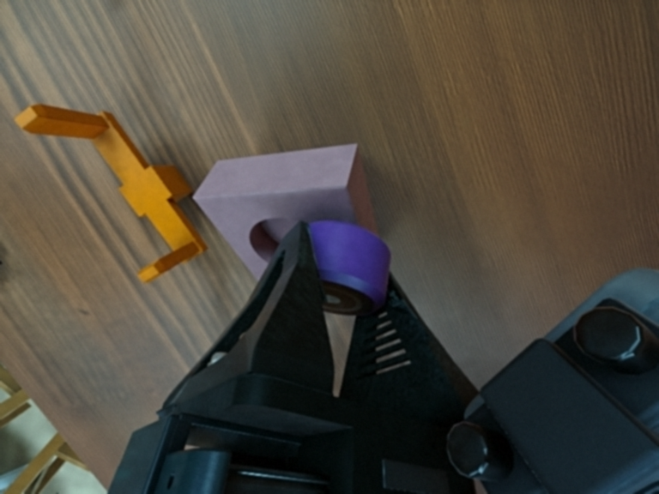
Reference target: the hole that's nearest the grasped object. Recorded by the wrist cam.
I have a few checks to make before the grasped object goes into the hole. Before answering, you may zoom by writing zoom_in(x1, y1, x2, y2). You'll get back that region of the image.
zoom_in(180, 84, 590, 494)
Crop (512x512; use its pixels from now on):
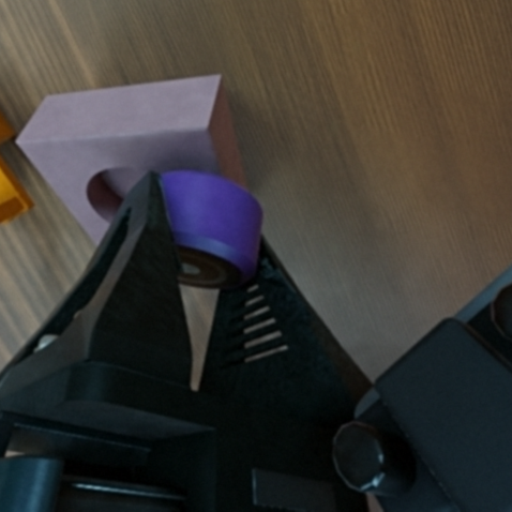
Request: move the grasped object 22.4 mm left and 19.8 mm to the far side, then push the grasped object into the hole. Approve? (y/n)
No. Tilt the grasped object's back end 9 degrees to the near side, pivoting on its leading end. Then make that move, and slide it straight in.
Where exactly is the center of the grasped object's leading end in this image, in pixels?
(202, 201)
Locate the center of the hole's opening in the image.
(141, 207)
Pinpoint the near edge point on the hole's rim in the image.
(148, 171)
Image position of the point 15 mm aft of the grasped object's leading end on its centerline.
(194, 237)
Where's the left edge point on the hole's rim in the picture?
(86, 190)
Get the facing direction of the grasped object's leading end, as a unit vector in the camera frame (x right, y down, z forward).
[0.21, -0.86, 0.47]
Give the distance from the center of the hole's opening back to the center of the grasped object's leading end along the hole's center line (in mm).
3.2
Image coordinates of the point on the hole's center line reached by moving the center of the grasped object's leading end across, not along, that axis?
(139, 213)
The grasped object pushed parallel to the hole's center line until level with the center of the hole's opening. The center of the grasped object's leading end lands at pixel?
(203, 194)
